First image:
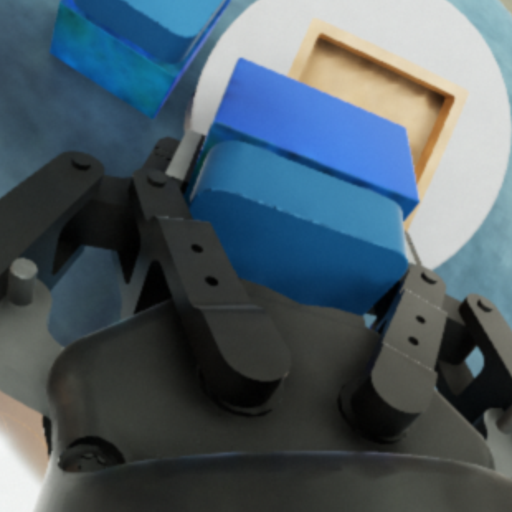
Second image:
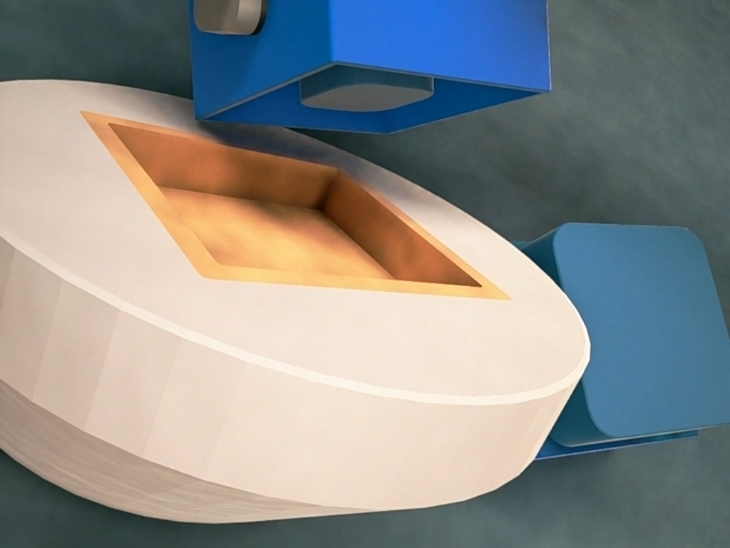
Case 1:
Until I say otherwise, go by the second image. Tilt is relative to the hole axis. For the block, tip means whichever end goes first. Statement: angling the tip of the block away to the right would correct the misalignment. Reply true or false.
false
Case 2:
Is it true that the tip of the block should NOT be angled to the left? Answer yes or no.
no
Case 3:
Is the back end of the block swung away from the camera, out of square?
Yes
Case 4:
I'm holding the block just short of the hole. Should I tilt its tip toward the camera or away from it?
Away from the camera.
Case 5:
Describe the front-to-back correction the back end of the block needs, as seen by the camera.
Leaning toward the camera
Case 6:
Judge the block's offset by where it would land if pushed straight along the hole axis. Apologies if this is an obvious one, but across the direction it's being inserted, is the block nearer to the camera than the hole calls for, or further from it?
further
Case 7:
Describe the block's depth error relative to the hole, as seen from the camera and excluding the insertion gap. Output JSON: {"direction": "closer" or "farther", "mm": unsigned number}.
{"direction": "farther", "mm": 28.4}
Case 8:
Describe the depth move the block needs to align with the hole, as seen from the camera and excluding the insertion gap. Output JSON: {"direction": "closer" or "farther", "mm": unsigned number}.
{"direction": "closer", "mm": 28.4}
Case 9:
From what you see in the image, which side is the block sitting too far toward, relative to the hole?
The right
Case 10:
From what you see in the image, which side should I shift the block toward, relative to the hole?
The left
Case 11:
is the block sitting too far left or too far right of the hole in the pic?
too far right
